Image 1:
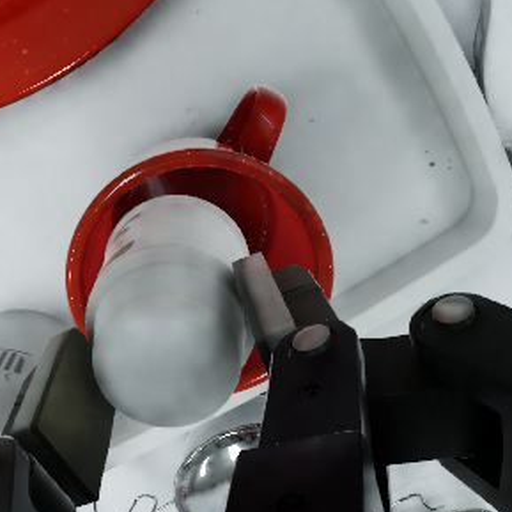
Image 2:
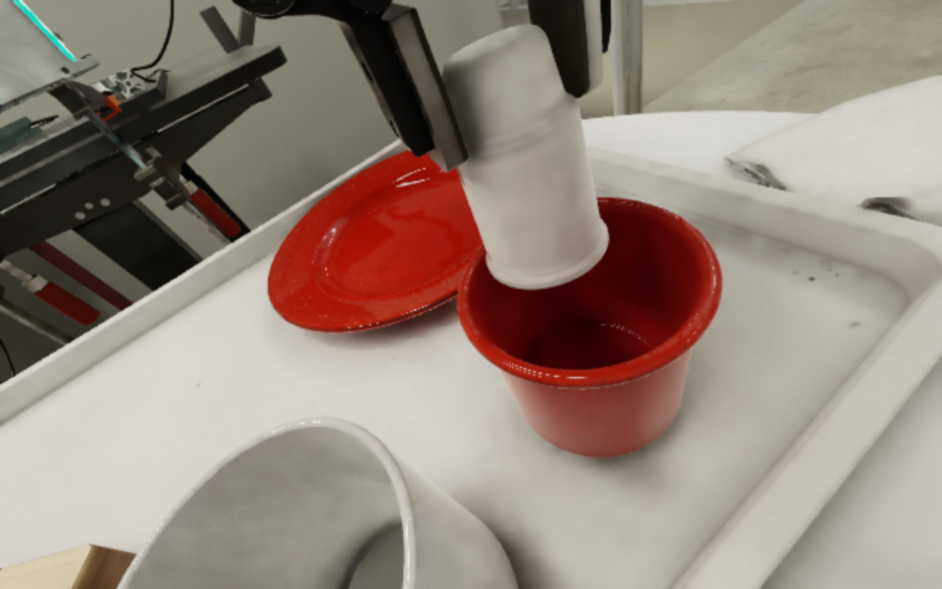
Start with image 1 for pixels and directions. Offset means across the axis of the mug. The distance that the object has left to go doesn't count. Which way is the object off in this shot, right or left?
It's off to the left.

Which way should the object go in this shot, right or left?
It should go right.

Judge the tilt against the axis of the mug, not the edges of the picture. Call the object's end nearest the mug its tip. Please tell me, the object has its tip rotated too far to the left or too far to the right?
Too far to the right.

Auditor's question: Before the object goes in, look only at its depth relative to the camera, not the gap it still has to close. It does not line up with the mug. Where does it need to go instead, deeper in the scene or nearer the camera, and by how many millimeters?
Deeper in the scene, 11 mm

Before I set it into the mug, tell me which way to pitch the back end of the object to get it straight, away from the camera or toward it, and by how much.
Away from the camera by 4°

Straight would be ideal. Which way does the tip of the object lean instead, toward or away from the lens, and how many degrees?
Away from the lens, 4°

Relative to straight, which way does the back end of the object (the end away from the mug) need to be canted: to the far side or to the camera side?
Far side
